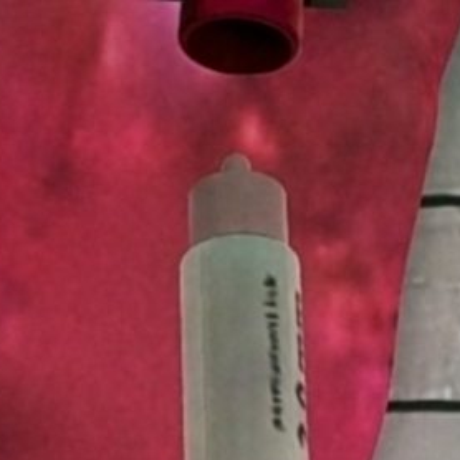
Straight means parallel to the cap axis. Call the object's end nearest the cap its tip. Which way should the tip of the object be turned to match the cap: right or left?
Right

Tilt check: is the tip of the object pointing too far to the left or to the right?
left

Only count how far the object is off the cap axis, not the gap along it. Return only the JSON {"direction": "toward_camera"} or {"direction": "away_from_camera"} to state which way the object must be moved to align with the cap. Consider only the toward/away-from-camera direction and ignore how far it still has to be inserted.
{"direction": "away_from_camera"}

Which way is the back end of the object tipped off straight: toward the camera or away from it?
The back end is tipped toward the camera.

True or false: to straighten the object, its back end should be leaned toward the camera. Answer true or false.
false
